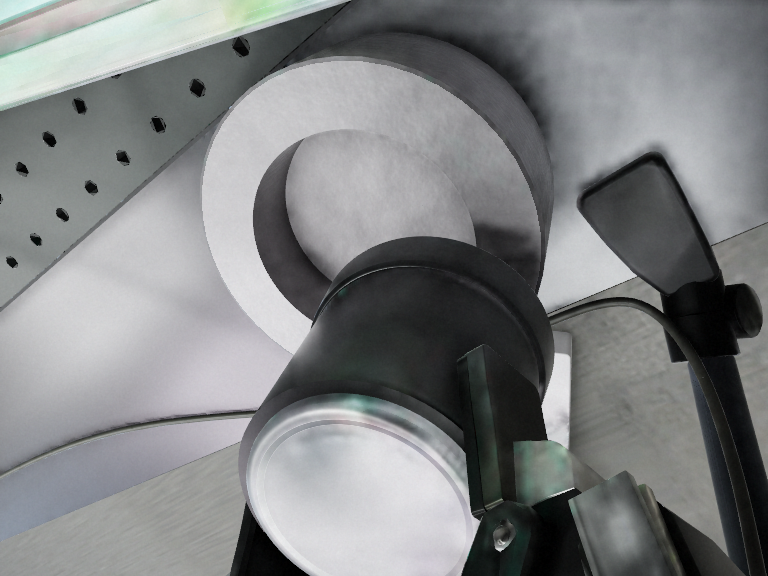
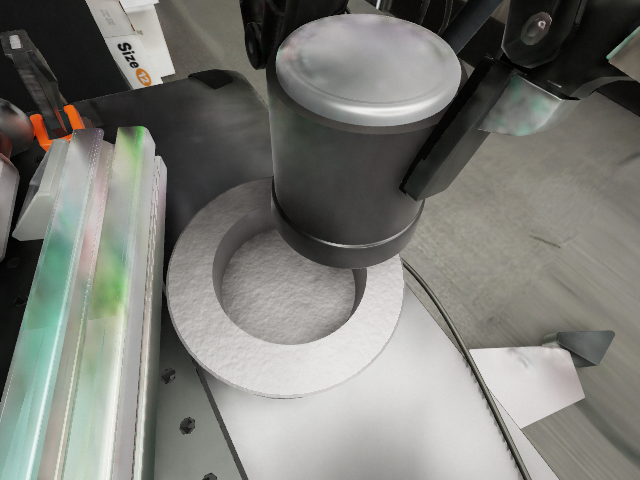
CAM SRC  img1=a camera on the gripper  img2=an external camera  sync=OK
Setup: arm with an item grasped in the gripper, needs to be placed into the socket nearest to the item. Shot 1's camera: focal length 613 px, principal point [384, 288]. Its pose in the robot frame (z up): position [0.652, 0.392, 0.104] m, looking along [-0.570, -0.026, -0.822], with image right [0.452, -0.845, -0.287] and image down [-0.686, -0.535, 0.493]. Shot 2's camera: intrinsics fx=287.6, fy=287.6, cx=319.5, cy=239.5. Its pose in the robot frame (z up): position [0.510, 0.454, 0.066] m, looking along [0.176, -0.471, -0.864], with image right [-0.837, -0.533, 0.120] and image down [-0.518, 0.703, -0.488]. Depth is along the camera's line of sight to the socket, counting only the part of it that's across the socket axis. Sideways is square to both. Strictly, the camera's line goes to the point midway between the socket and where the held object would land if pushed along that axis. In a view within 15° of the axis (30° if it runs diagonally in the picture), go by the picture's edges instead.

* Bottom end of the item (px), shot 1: [432, 347]
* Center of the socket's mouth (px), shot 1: [359, 245]
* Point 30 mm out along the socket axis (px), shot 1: [327, 290]
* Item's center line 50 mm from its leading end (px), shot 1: [390, 447]
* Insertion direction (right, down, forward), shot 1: [0.29, -0.49, 0.82]
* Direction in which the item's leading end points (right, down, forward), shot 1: [0.27, -0.41, 0.87]
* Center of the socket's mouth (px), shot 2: [292, 264]
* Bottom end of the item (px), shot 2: [344, 203]
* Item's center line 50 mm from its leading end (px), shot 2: [357, 117]
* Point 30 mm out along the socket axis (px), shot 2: [294, 235]
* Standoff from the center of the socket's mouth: 0.0182 m
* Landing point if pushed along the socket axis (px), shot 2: [338, 222]
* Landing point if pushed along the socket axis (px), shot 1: [443, 316]
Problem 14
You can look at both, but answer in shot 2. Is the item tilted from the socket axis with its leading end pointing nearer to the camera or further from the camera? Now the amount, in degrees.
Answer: 0°
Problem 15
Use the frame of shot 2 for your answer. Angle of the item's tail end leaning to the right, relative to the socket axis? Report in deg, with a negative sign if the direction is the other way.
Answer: -6
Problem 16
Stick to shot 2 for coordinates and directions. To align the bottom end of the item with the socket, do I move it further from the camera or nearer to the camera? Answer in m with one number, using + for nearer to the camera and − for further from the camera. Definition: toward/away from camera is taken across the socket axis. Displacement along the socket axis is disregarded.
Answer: 0.0321
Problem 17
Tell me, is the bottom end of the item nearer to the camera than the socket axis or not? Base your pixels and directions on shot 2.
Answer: No
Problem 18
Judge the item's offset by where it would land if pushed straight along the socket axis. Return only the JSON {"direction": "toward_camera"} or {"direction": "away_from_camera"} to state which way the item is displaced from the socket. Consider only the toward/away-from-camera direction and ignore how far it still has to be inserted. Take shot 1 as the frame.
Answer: {"direction": "away_from_camera"}
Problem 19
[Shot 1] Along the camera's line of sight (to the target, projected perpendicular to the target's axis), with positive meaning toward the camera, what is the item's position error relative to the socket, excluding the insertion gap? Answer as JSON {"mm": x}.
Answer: {"mm": -9.2}
